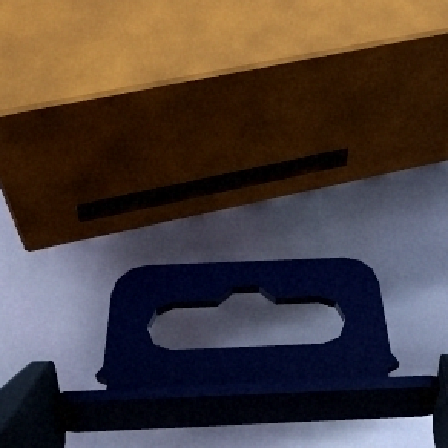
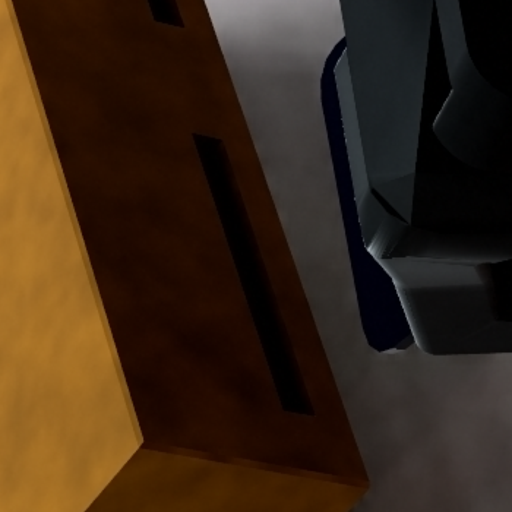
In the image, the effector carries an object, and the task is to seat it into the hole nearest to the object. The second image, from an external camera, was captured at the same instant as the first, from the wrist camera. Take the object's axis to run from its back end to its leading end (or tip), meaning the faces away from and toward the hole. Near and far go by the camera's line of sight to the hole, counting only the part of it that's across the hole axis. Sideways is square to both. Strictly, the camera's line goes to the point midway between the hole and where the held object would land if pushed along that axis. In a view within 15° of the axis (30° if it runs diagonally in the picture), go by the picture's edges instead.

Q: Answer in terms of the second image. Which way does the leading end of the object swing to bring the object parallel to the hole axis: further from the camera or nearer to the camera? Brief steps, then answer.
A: Leading end at [347, 213]
10 mm back along its center line: [391, 174]
If it were straight, that would be at [393, 159]
The difference has a component of 10.5 px nearer to the camera
At about 4.56 px/mm, that's 10.5 / 4.56 = 2.3 mm
Its back end leans asin(2.3 / 10) = 13° that way, so its leading end points further from the camera
Answer: nearer
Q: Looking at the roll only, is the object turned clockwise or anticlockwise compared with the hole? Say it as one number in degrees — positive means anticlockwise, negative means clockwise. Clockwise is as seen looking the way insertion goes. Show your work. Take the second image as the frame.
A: Across its leading end, its midline runs from [323, 77] to [373, 354]
Matched to the hole, that would run from [325, 77] to [370, 354]
So it's rolled about 1° anticlockwise
Answer: 1
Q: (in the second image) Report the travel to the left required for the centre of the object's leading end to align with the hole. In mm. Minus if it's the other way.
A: 4.3
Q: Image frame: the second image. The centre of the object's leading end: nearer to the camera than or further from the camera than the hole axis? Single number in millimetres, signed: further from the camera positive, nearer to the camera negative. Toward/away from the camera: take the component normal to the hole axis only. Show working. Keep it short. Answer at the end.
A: The second image: leading end at [347, 213], hole at [252, 270]
The first image: leading end at [245, 264], hole at [216, 184]
Let g be the gap along the axis, d the offset away from the second image's camera, and s the offset to the right in the second image
s ≈ 4.3 mm
In the second image it looks 12.7 mm out along the axis: 0.82 g + 0.57 d = 12.7
In the first image it looks 0.6 mm across the axis (right is positive): 0.62 d - 0.79 s = 0.6
Solving: g = 11.0 mm, d = 6.4 mm
Answer: 6.4
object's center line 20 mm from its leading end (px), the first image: [248, 381]
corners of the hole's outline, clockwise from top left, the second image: [191, 133], [222, 140], [315, 416], [283, 410]
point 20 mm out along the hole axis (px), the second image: [342, 164]
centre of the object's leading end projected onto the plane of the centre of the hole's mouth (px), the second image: [299, 270]
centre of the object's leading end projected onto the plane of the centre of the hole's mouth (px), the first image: [228, 209]
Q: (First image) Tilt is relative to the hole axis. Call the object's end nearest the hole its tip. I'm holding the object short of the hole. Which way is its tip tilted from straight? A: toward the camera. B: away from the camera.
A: B
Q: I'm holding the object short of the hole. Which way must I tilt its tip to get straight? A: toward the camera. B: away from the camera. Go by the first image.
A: A
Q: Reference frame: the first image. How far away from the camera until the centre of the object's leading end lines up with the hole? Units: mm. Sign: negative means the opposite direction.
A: -7.7
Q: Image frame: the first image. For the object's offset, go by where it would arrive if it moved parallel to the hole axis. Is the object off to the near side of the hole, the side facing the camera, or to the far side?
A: far
